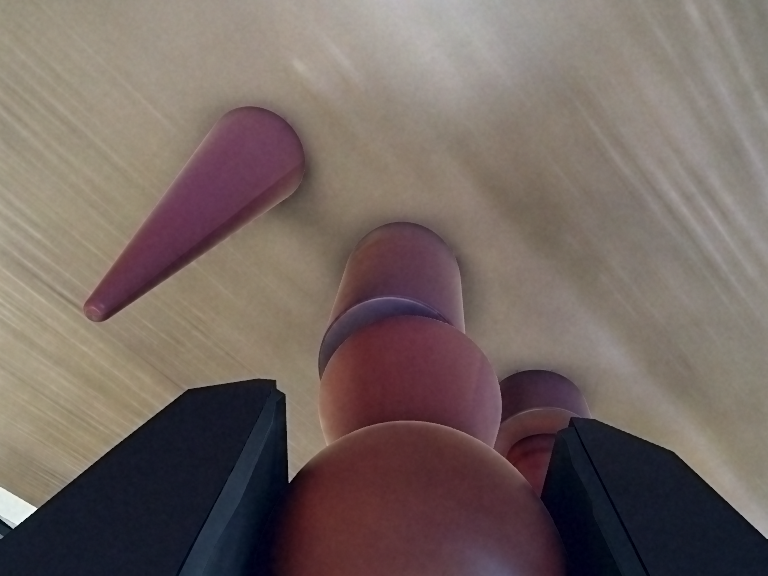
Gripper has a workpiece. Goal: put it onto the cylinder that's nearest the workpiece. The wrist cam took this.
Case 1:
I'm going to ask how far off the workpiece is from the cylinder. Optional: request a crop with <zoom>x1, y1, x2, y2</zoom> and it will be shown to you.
<zoom>210, 156, 630, 576</zoom>
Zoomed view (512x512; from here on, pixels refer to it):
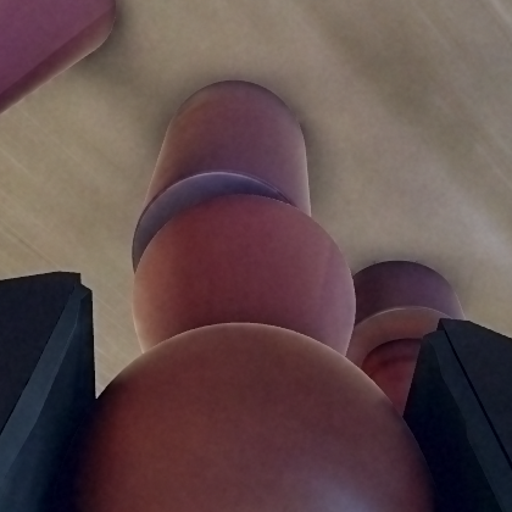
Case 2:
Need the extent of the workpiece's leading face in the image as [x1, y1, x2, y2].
[132, 194, 355, 410]
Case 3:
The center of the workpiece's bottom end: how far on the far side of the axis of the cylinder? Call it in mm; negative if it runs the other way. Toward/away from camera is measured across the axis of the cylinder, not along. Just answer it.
-0.4
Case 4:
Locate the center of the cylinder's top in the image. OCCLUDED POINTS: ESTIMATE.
(222, 267)
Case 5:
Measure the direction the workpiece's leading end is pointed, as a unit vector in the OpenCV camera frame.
[0.07, -0.09, 0.99]
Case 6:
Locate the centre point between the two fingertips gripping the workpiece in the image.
(250, 370)
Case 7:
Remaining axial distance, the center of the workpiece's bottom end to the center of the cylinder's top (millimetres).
9.7 mm
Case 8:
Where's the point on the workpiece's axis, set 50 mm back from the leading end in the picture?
(233, 474)
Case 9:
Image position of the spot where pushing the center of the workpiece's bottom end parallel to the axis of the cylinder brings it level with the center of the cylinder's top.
(244, 267)
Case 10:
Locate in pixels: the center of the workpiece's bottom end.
(242, 304)
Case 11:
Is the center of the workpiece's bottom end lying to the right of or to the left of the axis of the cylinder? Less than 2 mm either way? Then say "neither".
right
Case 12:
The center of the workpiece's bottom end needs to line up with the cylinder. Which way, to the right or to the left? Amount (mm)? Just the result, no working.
left, 4.3 mm
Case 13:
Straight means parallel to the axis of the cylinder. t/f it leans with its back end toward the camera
true
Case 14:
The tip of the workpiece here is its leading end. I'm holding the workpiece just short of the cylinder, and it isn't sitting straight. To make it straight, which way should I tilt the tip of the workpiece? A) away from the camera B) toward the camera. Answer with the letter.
B
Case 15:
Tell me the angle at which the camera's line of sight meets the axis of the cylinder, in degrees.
40°
